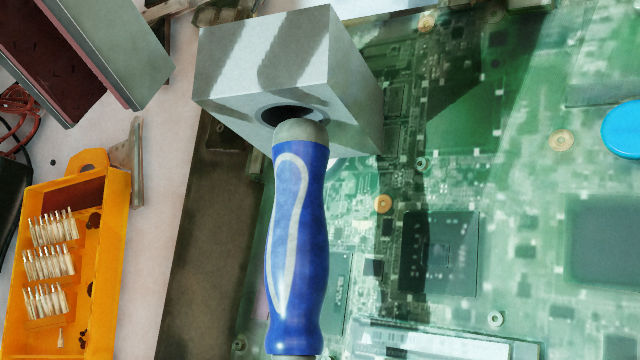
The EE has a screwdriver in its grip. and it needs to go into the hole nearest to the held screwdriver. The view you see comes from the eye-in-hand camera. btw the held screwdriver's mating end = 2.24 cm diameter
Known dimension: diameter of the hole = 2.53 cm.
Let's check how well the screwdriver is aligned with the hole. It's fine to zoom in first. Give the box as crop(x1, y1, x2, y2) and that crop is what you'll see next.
crop(170, 40, 470, 340)
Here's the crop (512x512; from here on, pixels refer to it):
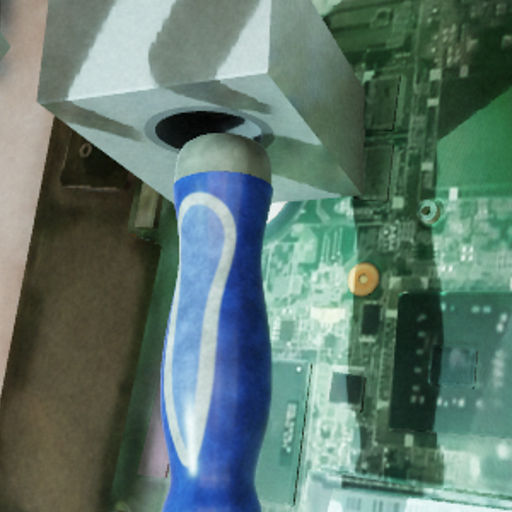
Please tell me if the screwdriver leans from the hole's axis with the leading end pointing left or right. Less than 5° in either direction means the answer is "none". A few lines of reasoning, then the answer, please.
Leading end at (224, 140)
50 mm back along its center line: (217, 351)
If it were straight, that would be at (213, 351)
The difference has a component of 4.4 px right
At about 4.56 px/mm, that's 4.4 / 4.56 = 1.0 mm
Its back end leans asin(1.0 / 50) = 1° that way, so its leading end points left
So: none
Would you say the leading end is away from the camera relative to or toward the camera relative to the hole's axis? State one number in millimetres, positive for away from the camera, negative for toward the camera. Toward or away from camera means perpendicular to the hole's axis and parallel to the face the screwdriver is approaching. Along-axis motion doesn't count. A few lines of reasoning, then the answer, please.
Leading end at (224, 140), hole at (209, 134)
Gap along the axis ≈ 0.9 mm
Pushed straight in, it lands at (224, 137)
Its miss has a component of 2.5 px away from the camera
Scale that way ≈ 1.69 px/mm
Offset = 2.5 / 1.69 = 1.5 mm
So: +1.5
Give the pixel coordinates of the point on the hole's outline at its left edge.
(155, 130)
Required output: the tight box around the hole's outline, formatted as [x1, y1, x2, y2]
[155, 111, 263, 154]
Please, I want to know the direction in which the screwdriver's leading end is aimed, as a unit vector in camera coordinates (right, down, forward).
[0.02, -0.95, 0.30]
